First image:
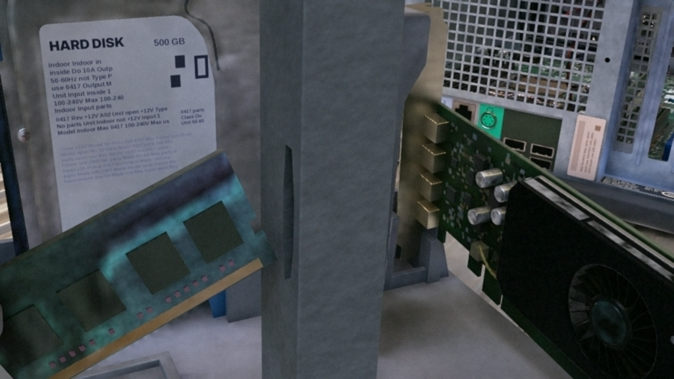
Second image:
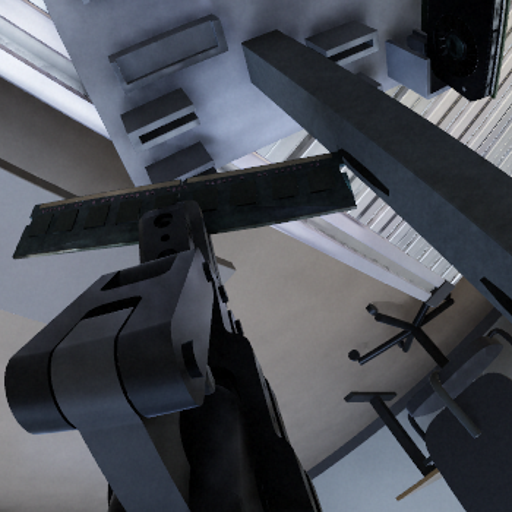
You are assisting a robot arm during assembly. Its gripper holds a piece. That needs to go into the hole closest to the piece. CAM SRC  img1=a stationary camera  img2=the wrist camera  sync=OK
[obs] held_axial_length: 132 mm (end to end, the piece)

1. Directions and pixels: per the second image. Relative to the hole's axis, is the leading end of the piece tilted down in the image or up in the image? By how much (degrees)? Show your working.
Leading end at (348, 177)
50 mm back along its center line: (210, 201)
If it were straight, that would be at (220, 242)
The difference has a component of 42.4 px up in the image
At about 2.9 px/mm, that's 42.4 / 2.9 = 14.6 mm
Its tail end leans asin(14.6 / 50) = 17° that way, so its leading end points down in the image
Answer: down, 17 degrees
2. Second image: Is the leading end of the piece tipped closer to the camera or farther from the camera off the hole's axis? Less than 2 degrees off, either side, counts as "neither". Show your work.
If it were straight, the piece would be seen about 68° from end-on
It's seen about 84° from end-on
Its tail end leans 84 - 68 = 16° farther from the camera, so its leading end points closer to the camera
Answer: closer
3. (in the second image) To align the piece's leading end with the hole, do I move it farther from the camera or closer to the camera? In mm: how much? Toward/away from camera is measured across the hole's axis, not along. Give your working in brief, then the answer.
The second image: leading end at (348, 177), hole at (361, 169)
The first image: leading end at (251, 206), hole at (288, 218)
Let g be the gap along the axis, d the offset away from the second image's camera, and s the offset downward in the second image
s ≈ 0.5 mm
In the second image it looks 5.5 mm out along the axis: 0.91 g + 0.4 d = 5.5
In the first image it looks -4.0 mm across the axis (down is positive): 0.95 d - 0.31 s = -4.0
Solving: g = 7.8 mm, d = -4.0 mm
Answer: farther, 4.0 mm
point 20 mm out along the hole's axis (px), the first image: (199, 233)
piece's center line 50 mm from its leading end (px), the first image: (34, 325)
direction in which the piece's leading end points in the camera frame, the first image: [0.85, -0.48, 0.21]
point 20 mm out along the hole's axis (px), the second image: (315, 193)
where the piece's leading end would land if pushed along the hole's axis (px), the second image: (365, 168)
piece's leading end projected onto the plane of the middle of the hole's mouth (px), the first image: (284, 200)
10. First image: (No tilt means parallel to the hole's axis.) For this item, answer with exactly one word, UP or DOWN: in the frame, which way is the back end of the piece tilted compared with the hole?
DOWN
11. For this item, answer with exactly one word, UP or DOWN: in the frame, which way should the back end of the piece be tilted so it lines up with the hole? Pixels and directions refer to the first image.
UP
